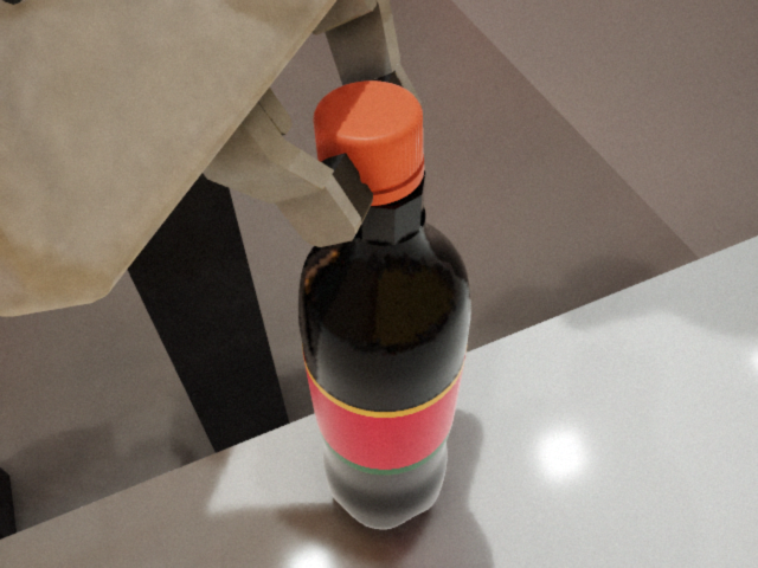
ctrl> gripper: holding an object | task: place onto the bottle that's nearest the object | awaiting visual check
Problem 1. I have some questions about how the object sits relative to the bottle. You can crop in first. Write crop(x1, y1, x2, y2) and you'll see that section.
crop(250, 70, 450, 270)
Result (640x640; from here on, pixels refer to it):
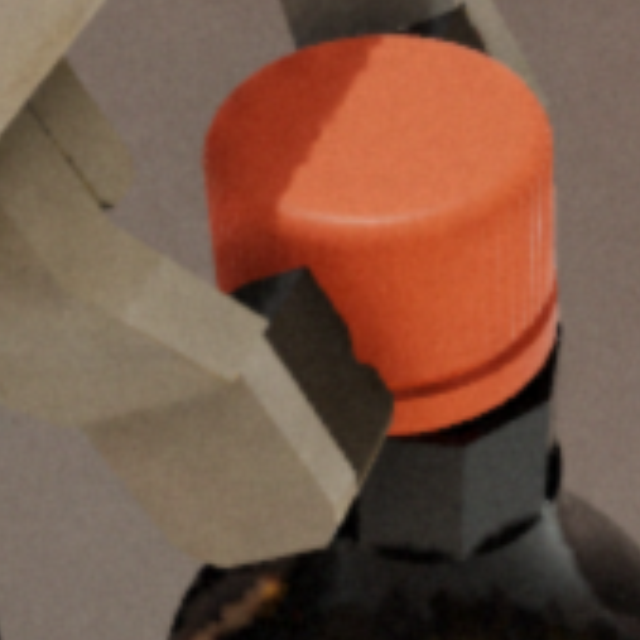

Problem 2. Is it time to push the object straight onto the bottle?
Not yet. Swing the object's tail end 3° toward the viewer, pivoting on its bottom. Move the object 3.5 mm to the right and 1.6 mm toward the viewer. Then guide it straight on.

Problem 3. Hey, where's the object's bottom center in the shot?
(388, 324)

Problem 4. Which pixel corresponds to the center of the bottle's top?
(427, 350)

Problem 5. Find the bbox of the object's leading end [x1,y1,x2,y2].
[221, 221, 556, 439]

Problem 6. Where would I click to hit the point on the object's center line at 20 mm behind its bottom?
(376, 138)

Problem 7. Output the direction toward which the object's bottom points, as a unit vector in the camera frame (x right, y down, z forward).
[0.04, 0.65, 0.76]

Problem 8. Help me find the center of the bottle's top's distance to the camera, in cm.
20.2 cm

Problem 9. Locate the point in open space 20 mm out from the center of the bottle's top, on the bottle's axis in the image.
(425, 174)

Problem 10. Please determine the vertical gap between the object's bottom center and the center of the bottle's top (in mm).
1.8 mm

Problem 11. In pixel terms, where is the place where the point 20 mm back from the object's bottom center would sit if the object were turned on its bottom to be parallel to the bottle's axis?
(383, 146)

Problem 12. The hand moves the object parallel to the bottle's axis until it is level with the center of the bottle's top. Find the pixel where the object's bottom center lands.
(389, 338)
